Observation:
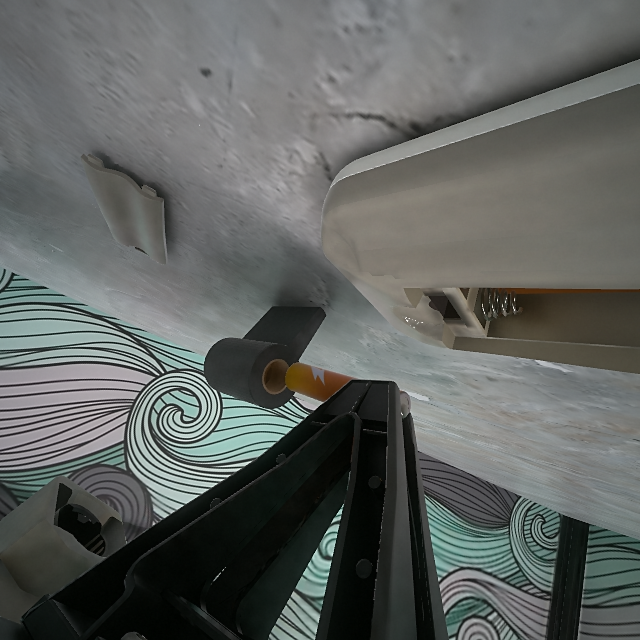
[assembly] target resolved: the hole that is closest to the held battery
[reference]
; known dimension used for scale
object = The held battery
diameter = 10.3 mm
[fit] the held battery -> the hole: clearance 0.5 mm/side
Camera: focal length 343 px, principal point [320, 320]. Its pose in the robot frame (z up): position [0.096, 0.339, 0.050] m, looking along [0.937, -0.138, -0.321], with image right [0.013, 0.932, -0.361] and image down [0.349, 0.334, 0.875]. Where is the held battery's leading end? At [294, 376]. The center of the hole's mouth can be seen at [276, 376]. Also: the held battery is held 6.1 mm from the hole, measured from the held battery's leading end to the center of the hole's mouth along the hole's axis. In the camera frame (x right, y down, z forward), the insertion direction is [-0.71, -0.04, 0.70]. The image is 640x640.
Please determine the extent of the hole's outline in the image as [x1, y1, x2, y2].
[263, 361, 288, 392]
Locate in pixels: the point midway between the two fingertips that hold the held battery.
[383, 403]
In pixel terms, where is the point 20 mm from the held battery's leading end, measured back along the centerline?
[337, 389]
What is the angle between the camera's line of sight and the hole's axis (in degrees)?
39.9°
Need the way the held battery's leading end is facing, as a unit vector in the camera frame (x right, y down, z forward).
[-0.72, -0.10, 0.69]
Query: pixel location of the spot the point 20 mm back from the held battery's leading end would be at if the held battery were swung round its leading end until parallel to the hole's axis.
[336, 385]
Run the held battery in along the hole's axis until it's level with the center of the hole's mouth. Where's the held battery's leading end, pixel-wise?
[283, 373]
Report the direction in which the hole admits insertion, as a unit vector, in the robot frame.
[0.63, -0.77, 0.00]
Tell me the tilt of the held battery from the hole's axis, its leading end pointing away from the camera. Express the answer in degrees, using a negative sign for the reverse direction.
-1.7
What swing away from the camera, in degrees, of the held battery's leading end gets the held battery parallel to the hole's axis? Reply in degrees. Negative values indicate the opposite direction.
1.7
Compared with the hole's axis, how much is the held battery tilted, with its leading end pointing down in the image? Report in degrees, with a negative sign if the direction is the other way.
-3.4
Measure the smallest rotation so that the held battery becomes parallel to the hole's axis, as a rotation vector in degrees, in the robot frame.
[-2, -2, 2]
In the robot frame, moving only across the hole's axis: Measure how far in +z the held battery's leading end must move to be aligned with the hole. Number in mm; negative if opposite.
2
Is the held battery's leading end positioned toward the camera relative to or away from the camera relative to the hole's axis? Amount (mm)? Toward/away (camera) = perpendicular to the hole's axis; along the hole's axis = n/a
Away, 3 mm
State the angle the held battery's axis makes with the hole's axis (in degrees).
3.8°
